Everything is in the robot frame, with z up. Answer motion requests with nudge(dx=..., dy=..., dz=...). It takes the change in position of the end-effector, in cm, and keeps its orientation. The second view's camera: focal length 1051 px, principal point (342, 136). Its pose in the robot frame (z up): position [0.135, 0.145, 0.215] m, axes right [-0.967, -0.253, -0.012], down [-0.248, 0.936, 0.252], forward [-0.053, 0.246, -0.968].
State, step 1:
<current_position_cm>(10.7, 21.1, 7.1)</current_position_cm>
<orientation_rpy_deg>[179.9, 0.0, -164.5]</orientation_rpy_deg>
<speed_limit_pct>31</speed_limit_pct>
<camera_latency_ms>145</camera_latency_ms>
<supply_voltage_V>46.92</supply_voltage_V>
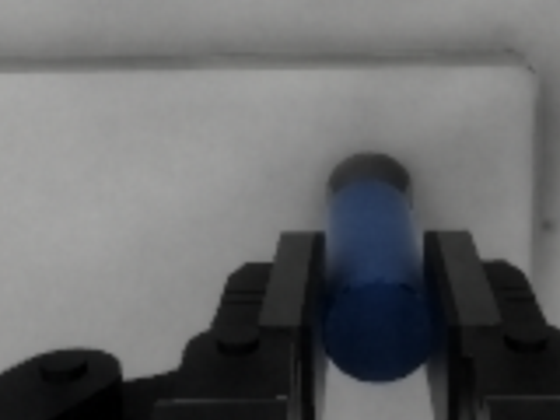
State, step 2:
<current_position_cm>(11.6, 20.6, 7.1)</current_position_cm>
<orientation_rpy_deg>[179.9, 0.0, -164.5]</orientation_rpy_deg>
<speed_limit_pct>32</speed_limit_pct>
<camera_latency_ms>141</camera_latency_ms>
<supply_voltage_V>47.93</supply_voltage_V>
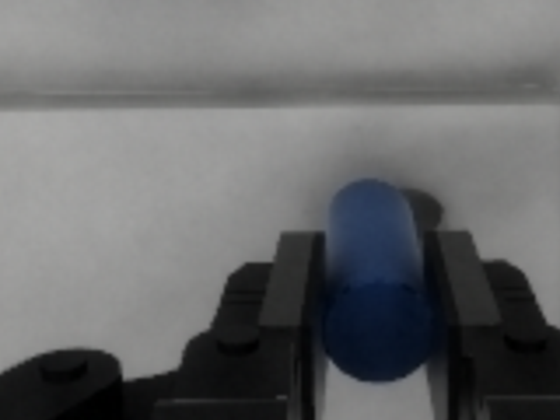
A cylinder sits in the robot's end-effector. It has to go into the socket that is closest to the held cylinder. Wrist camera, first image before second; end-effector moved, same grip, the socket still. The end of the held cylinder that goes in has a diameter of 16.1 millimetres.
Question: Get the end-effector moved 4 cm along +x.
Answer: nudge(dx=4.0, dy=0.0, dz=0.0)
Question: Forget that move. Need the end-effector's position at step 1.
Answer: (10.7, 21.1, 7.1)
